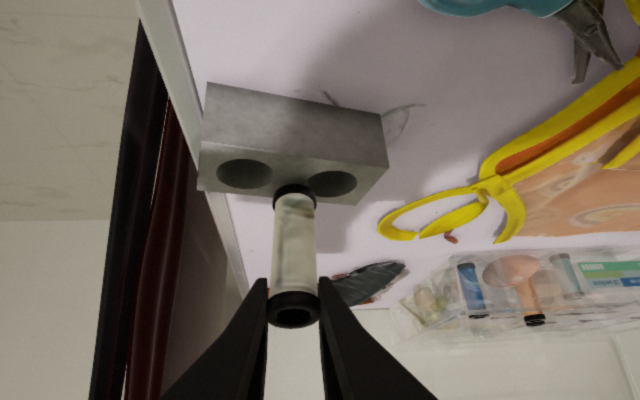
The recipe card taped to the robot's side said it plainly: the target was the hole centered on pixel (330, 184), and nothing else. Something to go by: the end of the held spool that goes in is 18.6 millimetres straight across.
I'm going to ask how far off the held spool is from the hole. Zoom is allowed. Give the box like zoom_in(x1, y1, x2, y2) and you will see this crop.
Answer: zoom_in(140, 120, 420, 400)
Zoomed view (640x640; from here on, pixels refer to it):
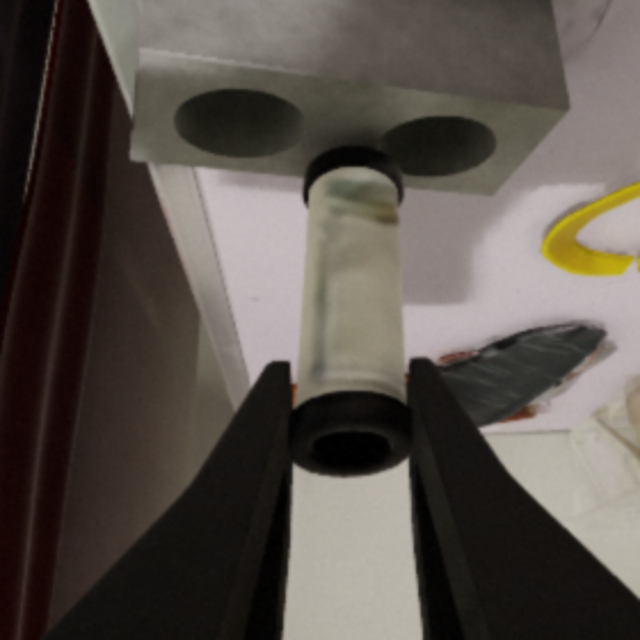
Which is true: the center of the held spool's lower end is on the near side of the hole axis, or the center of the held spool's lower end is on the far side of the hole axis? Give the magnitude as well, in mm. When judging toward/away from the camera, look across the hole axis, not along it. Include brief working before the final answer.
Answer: Leading end at (353, 179), hole at (436, 148)
Gap along the axis ≈ 3.9 mm
Pushed straight in, it lands at (352, 160)
Its miss has a component of 7.4 px to the far side
Scale that way ≈ 2.65 px/mm
Offset = 7.4 / 2.65 = 2.8 mm
Answer: 2.8 mm to the far side
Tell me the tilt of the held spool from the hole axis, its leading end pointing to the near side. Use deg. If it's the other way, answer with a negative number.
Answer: -15
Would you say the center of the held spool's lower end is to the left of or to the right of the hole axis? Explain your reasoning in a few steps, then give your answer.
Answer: Leading end at (353, 179), hole at (436, 148)
Gap along the axis ≈ 3.9 mm
Pushed straight in, it lands at (352, 160)
Its miss has a component of 84.2 px left
Scale that way ≈ 5.32 px/mm
Offset = 84.2 / 5.32 = 15.8 mm
Answer: Left
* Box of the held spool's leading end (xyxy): [303, 143, 402, 211]
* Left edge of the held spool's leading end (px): (303, 182)
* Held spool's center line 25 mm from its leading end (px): (356, 287)
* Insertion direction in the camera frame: [-0.06, -0.88, 0.47]
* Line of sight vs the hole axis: 60°
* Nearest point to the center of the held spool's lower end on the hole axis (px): (438, 166)
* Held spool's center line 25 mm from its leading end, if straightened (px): (357, 306)
